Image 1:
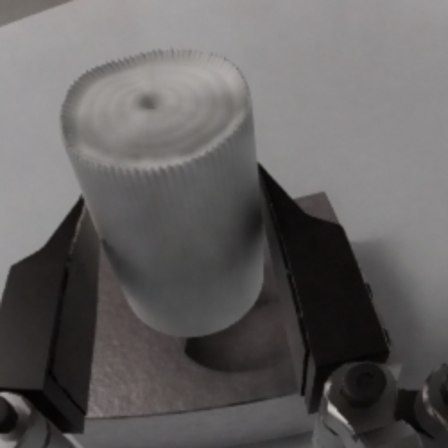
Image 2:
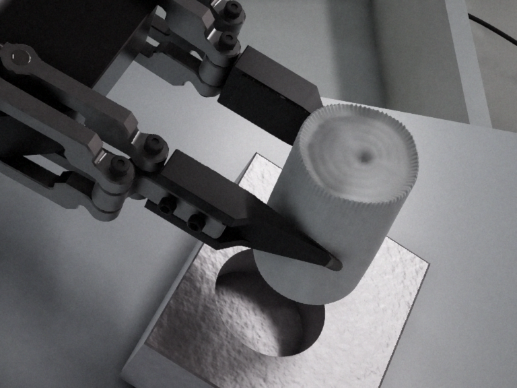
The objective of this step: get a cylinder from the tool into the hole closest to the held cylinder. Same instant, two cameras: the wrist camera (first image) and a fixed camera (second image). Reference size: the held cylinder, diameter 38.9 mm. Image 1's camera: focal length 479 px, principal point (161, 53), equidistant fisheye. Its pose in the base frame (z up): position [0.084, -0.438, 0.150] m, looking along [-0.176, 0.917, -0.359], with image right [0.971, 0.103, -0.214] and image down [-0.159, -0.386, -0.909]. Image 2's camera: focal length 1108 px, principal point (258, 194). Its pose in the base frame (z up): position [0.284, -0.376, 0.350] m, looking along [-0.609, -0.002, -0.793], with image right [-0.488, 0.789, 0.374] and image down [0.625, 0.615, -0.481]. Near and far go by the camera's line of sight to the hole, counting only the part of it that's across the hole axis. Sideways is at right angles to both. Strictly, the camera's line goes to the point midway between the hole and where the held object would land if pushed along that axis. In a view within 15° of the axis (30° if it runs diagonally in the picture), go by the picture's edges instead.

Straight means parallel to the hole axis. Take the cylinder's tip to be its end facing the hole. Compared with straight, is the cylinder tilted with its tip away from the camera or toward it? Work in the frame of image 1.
It's tilted with its tip away from the camera.
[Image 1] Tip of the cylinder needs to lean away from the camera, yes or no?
No
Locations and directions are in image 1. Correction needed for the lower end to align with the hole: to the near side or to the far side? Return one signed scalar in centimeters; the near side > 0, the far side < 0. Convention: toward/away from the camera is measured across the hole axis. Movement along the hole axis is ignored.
0.2
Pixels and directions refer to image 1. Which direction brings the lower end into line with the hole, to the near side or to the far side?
Near side
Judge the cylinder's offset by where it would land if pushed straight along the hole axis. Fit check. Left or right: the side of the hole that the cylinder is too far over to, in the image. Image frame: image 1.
Left
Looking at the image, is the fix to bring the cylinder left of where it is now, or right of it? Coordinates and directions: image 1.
The fix is to bring it right.
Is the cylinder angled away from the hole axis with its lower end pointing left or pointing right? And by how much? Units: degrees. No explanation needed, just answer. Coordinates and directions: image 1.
Left, 1 degree
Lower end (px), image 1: (193, 278)
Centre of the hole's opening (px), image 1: (239, 313)
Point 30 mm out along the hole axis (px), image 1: (226, 246)
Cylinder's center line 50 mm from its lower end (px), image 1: (162, 148)
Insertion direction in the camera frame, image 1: [0.21, 0.91, 0.36]
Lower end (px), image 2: (307, 257)
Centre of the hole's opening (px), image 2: (271, 301)
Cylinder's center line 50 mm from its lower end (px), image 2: (347, 175)
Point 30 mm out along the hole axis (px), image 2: (306, 263)
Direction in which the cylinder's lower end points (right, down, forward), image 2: [-0.21, 0.54, 0.82]
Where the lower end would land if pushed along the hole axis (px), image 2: (285, 280)
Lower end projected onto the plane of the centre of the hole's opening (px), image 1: (204, 316)
